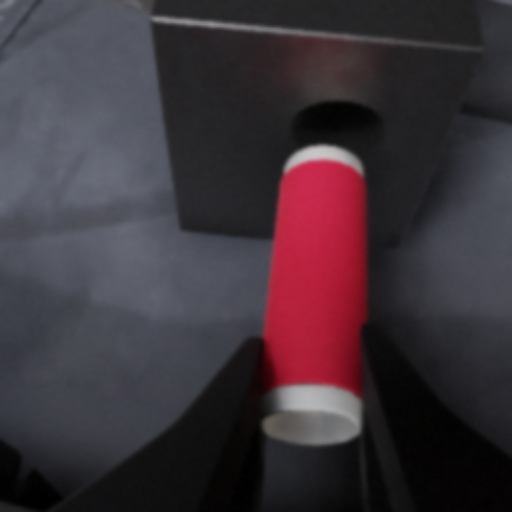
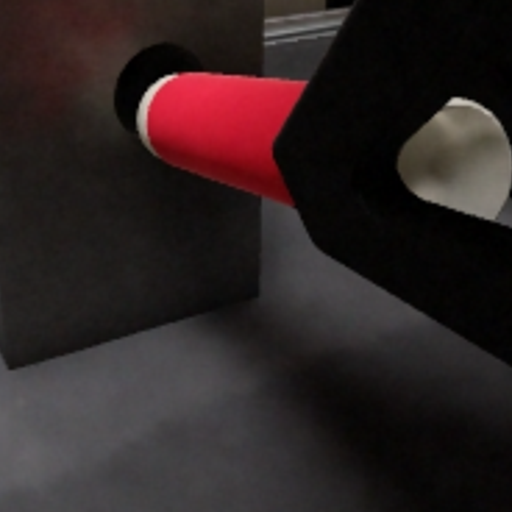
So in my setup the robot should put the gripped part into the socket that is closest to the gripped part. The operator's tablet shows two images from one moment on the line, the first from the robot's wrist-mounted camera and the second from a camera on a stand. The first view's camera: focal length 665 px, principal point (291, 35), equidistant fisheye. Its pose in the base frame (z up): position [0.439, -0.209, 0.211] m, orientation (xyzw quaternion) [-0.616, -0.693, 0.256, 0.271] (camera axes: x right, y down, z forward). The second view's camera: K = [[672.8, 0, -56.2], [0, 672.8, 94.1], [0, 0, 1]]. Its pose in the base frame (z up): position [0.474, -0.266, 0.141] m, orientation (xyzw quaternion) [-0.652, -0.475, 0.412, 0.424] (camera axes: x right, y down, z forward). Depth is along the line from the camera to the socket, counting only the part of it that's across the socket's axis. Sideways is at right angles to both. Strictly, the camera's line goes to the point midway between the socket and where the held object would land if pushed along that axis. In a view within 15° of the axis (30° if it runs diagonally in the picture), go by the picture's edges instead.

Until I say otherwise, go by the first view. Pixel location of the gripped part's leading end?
(324, 172)
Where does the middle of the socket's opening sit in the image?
(338, 130)
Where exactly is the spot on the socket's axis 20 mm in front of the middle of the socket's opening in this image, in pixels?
(335, 210)
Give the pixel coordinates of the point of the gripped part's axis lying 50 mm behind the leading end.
(312, 388)
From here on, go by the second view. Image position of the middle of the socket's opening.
(160, 92)
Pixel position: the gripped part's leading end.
(176, 117)
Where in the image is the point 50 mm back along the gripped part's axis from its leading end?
(396, 164)
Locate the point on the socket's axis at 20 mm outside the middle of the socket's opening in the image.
(220, 121)
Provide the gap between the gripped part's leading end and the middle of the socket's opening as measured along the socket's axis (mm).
10.0 mm
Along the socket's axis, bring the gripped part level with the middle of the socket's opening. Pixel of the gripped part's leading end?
(149, 103)
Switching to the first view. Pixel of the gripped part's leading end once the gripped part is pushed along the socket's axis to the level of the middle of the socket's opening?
(325, 134)
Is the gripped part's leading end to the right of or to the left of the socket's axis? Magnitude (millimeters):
left, 2.7 mm
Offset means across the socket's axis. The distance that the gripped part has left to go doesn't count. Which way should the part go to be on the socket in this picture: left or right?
right
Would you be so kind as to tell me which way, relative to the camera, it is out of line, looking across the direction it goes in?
Away from the camera
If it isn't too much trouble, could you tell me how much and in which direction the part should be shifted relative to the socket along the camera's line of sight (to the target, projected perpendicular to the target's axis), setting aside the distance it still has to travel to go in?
1.6 mm toward the camera
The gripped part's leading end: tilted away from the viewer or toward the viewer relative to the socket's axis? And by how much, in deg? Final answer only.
away, 11°
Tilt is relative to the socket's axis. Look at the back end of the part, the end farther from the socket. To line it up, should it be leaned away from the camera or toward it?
Away
